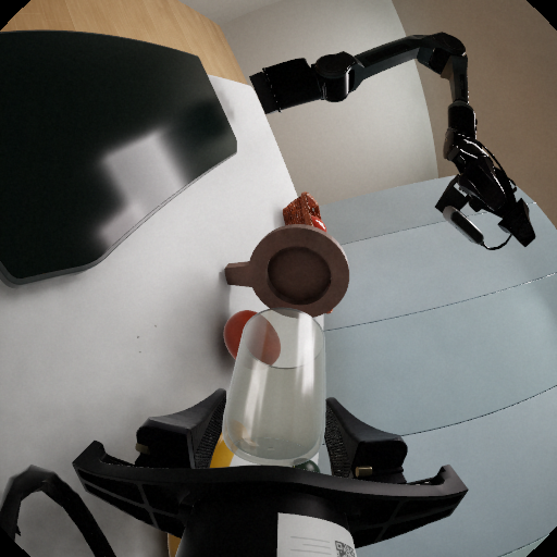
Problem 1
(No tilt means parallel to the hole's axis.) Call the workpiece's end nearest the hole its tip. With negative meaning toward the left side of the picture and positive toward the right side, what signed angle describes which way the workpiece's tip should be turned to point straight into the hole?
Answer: +6°
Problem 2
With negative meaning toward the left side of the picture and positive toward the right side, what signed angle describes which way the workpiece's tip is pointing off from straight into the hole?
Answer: -6°
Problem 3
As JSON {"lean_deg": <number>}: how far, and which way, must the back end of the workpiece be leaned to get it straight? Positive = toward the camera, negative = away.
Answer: {"lean_deg": -2}
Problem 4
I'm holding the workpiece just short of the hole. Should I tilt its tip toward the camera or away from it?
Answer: Toward the camera.
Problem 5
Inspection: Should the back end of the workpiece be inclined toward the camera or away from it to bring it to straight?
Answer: The back end should be inclined 2° away from the camera.
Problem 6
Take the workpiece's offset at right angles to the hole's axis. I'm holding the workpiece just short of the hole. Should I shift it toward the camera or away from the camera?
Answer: I should shift it toward the camera.
